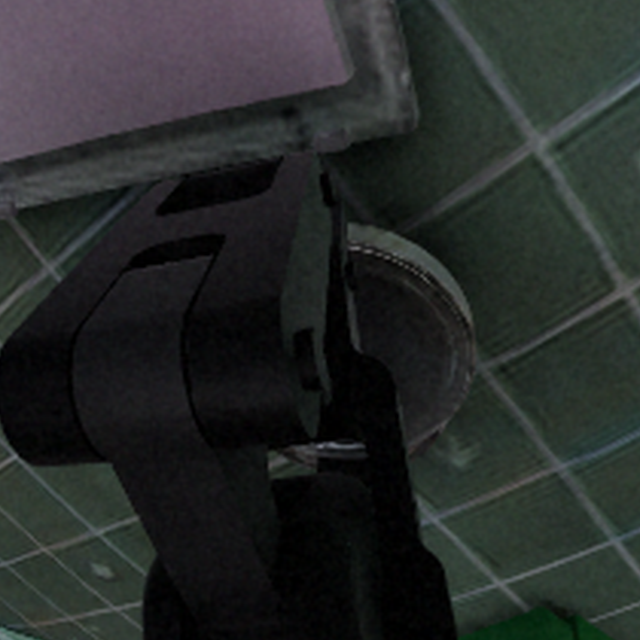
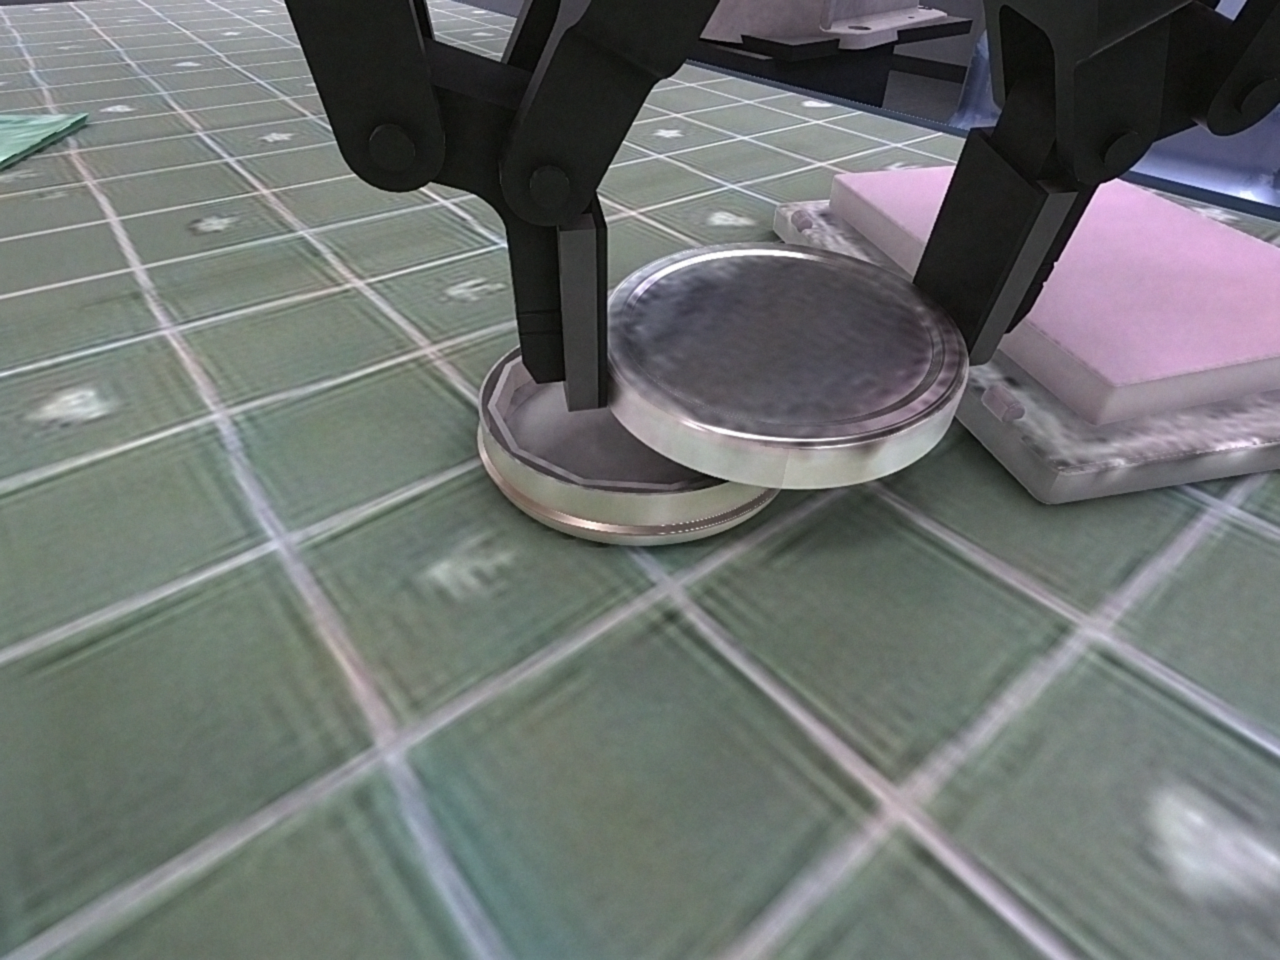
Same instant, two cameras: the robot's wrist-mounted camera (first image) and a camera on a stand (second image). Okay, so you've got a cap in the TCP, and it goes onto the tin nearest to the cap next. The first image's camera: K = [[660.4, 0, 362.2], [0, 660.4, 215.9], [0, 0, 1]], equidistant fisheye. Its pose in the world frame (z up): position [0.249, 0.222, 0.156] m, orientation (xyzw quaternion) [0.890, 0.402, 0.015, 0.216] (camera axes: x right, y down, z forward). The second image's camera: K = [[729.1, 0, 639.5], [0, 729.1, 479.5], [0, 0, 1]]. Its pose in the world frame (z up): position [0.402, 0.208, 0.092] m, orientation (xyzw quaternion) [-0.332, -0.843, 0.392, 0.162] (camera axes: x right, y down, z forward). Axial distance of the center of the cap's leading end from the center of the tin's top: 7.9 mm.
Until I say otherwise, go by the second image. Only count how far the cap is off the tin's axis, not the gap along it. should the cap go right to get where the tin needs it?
no
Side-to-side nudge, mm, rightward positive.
-25 mm
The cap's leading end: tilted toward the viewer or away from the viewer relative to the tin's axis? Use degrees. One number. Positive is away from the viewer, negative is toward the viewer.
+4
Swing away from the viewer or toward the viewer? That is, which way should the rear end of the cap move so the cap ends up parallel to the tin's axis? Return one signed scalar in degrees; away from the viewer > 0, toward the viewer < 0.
+4
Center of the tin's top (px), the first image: (336, 397)
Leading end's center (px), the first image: (341, 342)
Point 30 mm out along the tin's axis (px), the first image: (314, 471)
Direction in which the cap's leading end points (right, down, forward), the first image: [0.07, -0.40, 0.91]
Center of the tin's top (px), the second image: (640, 390)
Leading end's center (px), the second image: (772, 365)
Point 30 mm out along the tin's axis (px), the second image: (642, 244)
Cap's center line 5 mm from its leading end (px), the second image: (775, 343)
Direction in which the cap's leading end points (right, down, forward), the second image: [-0.01, 0.72, 0.70]
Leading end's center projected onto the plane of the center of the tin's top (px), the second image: (766, 400)
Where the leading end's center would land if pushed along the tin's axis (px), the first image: (346, 325)
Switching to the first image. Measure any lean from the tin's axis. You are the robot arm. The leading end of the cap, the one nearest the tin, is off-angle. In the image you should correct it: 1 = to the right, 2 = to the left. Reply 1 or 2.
1
